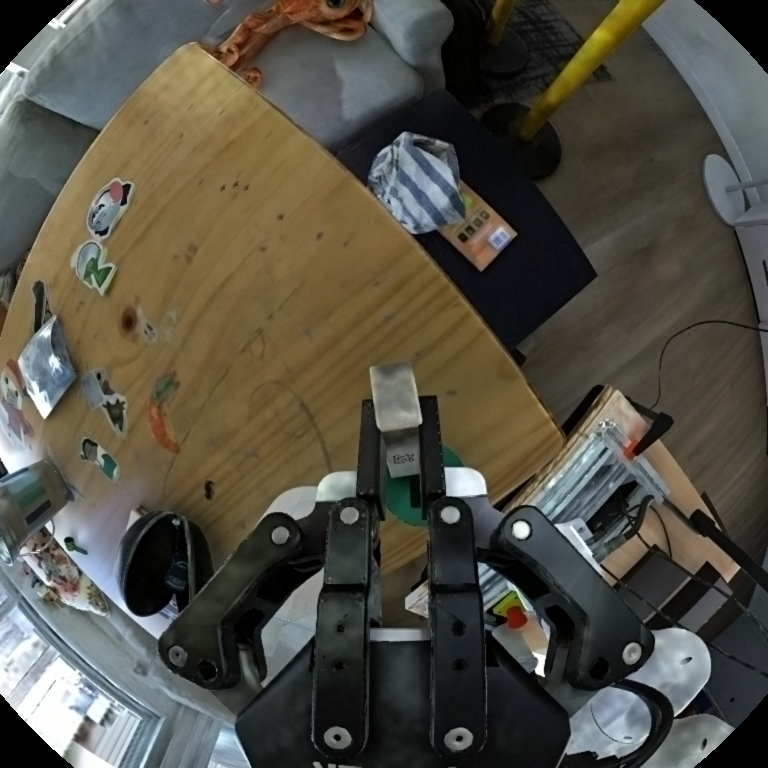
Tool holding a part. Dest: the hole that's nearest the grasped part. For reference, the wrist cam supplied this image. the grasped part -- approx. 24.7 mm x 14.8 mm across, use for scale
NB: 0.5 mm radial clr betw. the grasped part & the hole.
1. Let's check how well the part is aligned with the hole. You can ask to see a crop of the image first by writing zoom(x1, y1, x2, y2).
zoom(320, 350, 510, 540)
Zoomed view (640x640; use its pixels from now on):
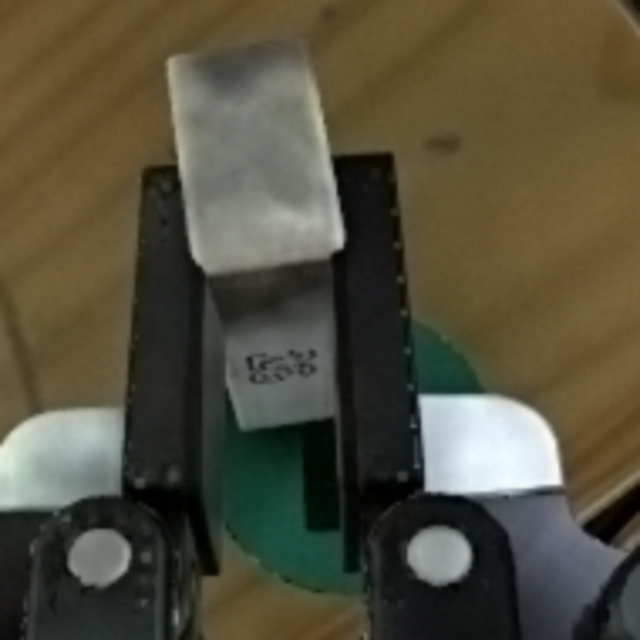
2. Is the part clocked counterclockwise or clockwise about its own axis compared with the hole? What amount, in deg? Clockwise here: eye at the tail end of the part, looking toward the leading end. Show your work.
Across its leading end, its midline runs from [230, 357] to [322, 343]
Matched to the hole, that would run from [229, 352] to [322, 348]
So it's rolled about 7° counterclockwise
=> 7 deg counterclockwise
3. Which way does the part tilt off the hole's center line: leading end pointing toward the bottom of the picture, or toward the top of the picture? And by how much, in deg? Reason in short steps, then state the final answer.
Leading end at [276, 350]
50 mm back along its center line: [263, 240]
If it were straight, that would be at [269, 275]
The difference has a component of 35.3 px toward the top of the picture
At about 8.24 px/mm, that's 35.3 / 8.24 = 4.3 mm
Its tail end leans asin(4.3 / 50) = 5° that way, so its leading end points toward the bottom of the picture
=> 5 deg down
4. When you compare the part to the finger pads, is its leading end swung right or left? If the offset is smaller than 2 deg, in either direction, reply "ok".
ok
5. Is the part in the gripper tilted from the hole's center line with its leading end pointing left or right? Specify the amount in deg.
1 deg right
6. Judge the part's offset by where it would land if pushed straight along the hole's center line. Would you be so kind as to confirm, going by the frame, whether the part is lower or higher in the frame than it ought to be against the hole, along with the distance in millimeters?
Higher, 15.9 mm
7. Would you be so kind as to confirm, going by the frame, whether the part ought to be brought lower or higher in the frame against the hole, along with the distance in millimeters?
Lower, 15.9 mm
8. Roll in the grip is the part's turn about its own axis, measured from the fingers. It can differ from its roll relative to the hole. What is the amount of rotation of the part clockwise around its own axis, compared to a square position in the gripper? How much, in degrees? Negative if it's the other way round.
-7
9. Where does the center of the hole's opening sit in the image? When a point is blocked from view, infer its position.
[352, 449]
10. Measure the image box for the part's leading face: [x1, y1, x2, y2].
[220, 271, 334, 432]
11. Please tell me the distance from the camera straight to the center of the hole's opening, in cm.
18.2 cm
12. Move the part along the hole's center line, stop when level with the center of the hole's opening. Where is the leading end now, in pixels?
[276, 352]
